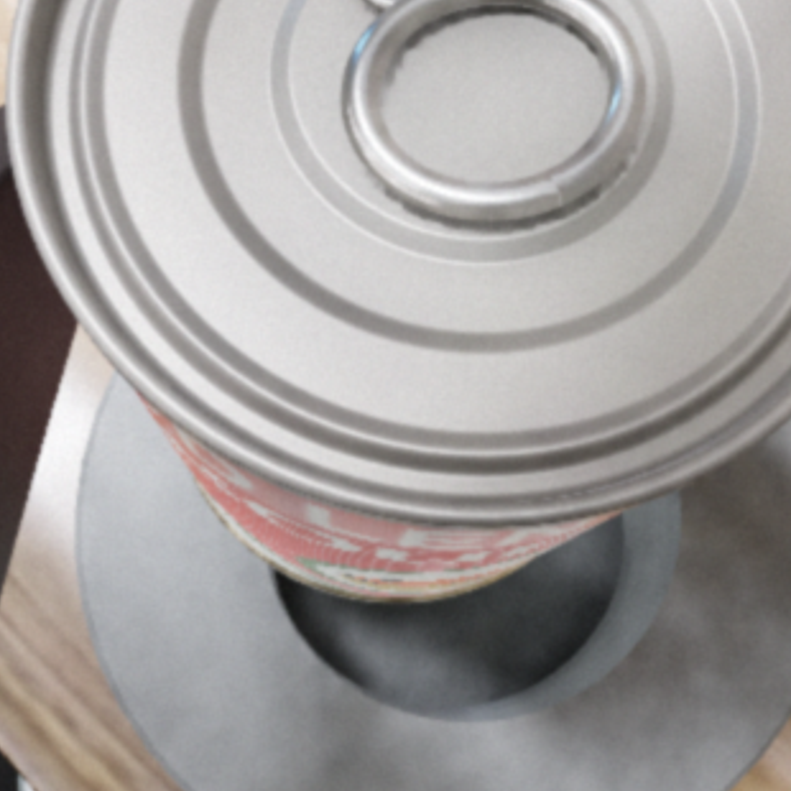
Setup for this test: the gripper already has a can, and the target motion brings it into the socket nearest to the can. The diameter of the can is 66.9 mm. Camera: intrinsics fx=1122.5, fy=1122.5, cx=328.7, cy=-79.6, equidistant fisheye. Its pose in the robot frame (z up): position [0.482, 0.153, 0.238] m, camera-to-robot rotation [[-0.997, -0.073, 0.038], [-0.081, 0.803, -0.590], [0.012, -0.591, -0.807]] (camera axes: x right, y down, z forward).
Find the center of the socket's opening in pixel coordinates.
[476, 518]

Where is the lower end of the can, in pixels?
[397, 384]

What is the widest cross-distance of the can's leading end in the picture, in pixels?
440 px

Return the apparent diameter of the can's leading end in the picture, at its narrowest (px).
415 px

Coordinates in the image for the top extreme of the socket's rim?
[468, 321]

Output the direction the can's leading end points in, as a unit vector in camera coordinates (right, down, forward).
[0.00, 0.61, 0.80]

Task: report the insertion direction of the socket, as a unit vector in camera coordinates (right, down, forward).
[-0.01, 0.59, 0.81]

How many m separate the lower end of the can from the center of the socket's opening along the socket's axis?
Hard to tell when looking along the axis: probably 0.009 to 0.028 m. A look from the side would help.

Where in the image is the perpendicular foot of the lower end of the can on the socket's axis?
[491, 507]

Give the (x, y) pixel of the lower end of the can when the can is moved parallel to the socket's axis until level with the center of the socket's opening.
[390, 405]

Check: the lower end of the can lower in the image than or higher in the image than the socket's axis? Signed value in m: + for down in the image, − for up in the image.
-0.019

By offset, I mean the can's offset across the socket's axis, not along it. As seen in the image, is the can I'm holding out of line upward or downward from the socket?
upward

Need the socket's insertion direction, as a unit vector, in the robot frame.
[0.00, 0.00, -1.00]

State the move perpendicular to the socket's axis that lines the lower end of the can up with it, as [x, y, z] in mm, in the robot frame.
[-14.9, 18.3, 0.0]

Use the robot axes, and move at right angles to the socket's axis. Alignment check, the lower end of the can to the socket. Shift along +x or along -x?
-x

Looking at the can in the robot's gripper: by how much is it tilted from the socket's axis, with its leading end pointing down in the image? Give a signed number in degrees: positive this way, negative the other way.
1.1

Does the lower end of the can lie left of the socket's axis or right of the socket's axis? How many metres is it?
Left, 0.013 m

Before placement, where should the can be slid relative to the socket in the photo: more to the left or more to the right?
It should be slid more to the right.

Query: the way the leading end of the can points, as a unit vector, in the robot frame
[-0.01, 0.02, -1.00]

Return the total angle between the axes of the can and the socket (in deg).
1.2 degrees
